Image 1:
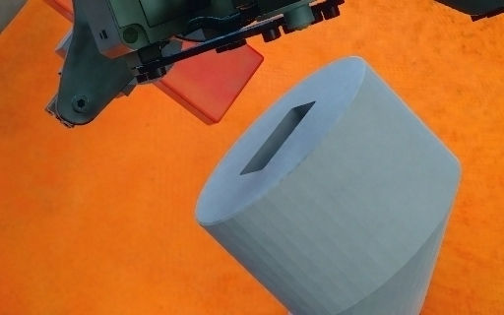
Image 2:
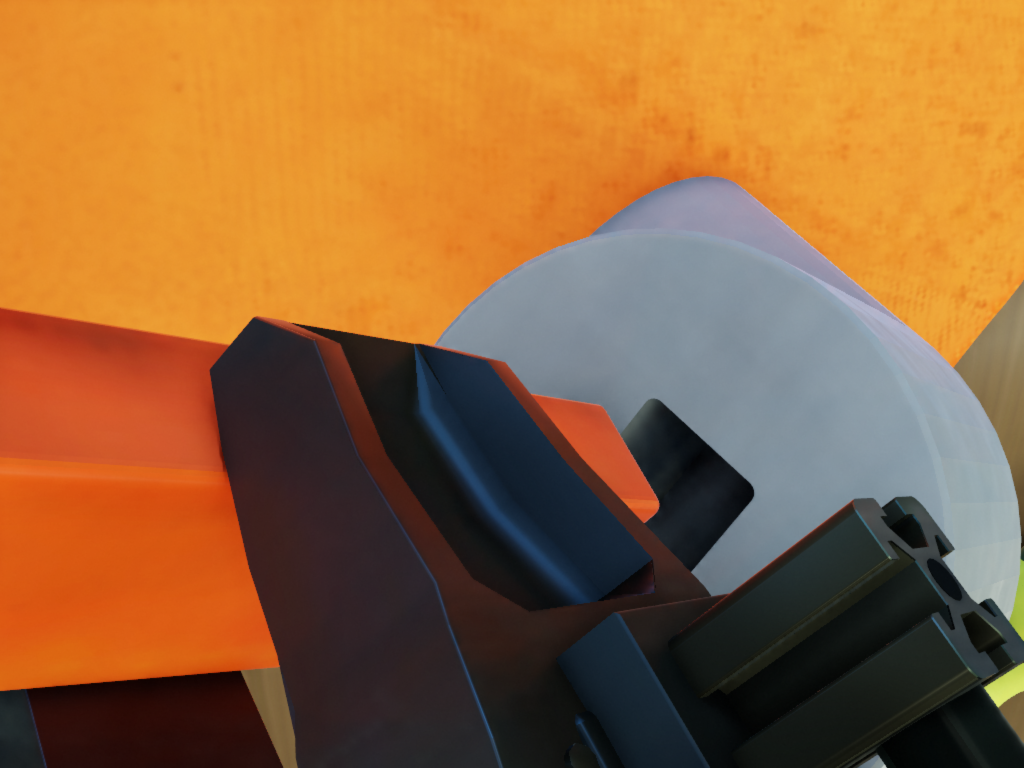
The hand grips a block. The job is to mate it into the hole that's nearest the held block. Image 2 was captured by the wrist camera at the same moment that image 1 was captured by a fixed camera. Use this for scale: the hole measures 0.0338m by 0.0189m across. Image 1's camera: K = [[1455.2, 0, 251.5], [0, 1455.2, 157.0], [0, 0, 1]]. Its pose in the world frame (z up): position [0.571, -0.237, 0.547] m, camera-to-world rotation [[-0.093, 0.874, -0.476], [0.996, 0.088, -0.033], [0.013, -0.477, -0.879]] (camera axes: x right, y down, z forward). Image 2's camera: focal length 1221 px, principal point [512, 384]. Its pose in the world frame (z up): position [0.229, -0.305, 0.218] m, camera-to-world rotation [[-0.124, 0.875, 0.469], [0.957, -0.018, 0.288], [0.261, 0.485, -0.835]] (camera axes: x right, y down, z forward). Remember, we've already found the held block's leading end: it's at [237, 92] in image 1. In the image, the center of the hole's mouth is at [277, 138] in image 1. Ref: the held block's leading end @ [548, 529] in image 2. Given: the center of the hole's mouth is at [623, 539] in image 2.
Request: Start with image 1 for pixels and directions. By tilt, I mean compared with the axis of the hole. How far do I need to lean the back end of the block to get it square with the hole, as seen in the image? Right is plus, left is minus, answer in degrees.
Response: 8°
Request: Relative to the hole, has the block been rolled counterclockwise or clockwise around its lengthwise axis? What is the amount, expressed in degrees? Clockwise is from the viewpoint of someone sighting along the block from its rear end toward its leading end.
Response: clockwise, 13 degrees
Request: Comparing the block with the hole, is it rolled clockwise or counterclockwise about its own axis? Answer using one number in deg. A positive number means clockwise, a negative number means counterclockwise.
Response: 13
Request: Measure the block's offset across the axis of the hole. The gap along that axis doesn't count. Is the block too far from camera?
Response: Yes
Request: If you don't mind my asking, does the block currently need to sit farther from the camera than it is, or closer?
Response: closer
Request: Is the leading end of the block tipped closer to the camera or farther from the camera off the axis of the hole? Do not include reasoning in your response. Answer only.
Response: closer
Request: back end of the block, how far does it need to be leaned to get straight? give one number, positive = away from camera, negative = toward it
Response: -6°
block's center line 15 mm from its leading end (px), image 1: [203, 66]
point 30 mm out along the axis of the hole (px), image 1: [218, 79]
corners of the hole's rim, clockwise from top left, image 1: [291, 108], [317, 100], [262, 169], [238, 176]
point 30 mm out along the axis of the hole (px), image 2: [505, 548]
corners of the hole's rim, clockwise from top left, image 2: [652, 393], [759, 491], [595, 685], [502, 583]
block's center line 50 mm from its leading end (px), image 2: [179, 518]
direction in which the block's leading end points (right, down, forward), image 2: [0.64, 0.11, 0.76]
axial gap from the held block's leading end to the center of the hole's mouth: 21 mm
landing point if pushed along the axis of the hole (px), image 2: [628, 525]
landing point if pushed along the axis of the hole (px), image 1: [279, 134]
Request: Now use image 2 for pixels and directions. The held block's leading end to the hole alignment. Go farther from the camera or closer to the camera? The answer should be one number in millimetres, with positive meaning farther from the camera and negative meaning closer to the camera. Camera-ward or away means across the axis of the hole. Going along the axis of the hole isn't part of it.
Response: 1
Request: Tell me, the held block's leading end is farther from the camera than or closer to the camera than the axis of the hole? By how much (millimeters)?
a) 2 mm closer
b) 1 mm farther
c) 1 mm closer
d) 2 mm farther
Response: c
